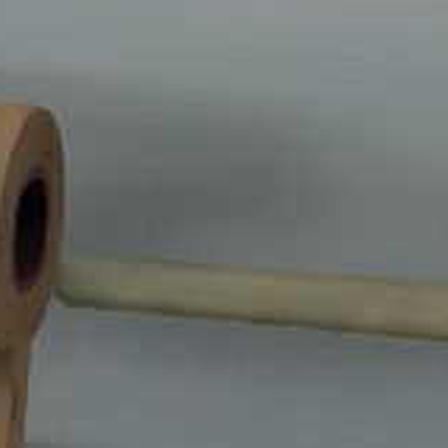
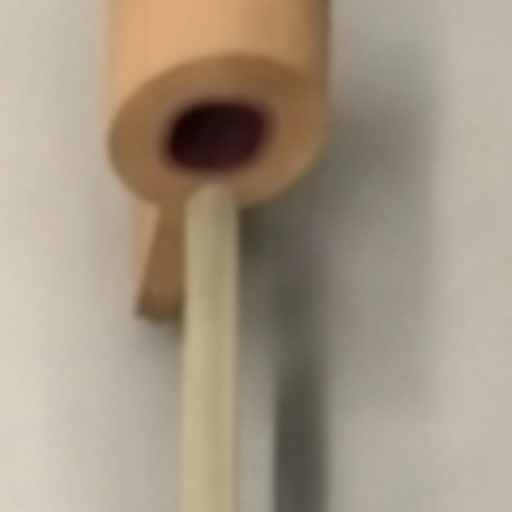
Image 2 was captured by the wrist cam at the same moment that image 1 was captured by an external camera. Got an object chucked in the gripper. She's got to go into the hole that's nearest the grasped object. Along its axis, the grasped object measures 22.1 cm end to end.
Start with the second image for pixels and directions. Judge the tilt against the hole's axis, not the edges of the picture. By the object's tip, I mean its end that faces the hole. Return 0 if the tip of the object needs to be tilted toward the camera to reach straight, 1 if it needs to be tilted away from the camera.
0

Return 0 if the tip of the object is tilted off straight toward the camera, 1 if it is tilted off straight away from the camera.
1

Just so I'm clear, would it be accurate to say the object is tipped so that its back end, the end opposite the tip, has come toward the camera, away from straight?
Yes

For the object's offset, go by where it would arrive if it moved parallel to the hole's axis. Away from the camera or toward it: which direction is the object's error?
Away from the camera.

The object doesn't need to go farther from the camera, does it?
No, it doesn't.
